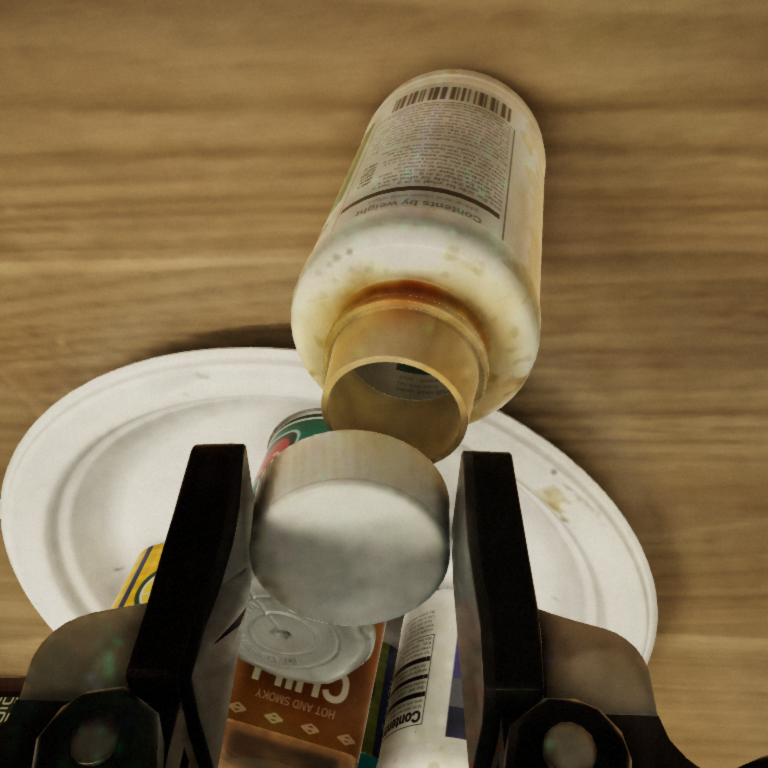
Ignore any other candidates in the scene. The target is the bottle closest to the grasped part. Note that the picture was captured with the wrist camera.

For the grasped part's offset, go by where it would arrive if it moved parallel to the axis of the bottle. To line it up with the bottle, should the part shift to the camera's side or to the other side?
the camera's side
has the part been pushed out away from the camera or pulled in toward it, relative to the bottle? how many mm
pushed out away from the camera, 8 mm
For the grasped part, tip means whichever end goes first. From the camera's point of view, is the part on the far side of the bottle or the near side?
The far side
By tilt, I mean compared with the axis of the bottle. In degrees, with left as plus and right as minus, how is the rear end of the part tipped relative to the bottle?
-8°
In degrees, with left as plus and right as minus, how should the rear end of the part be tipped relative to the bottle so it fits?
+8°
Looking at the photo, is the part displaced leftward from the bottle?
Yes
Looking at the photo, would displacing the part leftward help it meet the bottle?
No
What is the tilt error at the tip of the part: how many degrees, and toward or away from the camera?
8° away from the camera
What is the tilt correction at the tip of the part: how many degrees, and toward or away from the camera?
8° toward the camera
